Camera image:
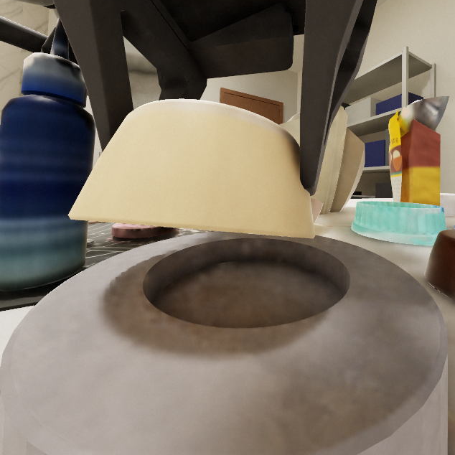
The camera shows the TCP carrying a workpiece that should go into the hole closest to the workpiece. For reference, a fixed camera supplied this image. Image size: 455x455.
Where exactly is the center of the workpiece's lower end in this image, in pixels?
[209, 230]
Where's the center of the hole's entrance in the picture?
[251, 262]
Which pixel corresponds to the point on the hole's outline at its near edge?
[266, 328]
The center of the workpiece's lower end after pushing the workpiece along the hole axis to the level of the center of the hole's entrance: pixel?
[208, 275]
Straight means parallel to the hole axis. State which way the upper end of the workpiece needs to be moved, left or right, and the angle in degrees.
Left, 6 degrees
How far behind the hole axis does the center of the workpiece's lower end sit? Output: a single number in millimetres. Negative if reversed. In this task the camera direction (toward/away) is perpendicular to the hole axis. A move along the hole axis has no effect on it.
-7.9
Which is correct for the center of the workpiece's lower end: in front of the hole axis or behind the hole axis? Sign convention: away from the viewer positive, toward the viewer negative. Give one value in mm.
-7.9
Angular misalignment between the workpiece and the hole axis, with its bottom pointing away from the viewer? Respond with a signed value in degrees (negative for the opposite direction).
-13
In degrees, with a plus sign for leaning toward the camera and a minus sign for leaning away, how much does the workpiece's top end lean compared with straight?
-13°
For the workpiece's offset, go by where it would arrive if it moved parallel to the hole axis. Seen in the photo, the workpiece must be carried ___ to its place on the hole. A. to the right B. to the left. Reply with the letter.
A
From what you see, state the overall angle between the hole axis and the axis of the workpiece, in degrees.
15
